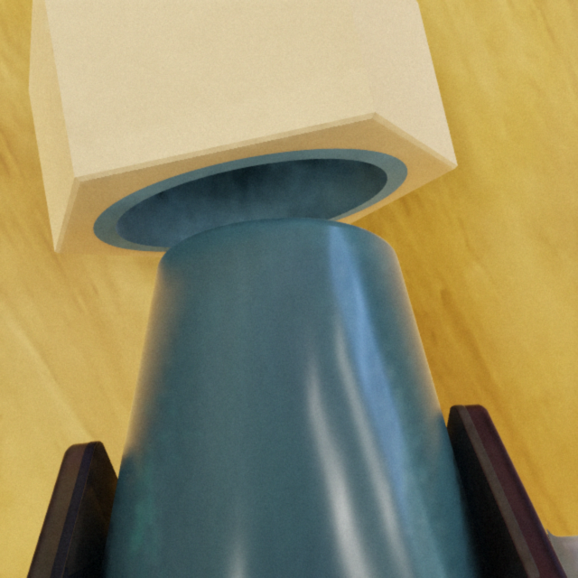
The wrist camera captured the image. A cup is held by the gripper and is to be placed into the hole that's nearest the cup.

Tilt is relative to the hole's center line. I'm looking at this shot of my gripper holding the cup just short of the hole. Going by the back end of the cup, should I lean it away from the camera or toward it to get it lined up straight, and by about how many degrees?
Away from the camera, 13°
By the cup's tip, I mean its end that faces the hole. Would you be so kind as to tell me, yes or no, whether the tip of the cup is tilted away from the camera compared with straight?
Yes
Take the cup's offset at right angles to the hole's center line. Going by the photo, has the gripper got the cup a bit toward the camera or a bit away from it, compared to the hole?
A bit toward the camera, 2.1 mm.
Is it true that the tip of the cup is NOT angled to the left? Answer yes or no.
yes
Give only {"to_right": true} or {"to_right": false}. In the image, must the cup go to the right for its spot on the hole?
{"to_right": false}
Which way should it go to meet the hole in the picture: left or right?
Left
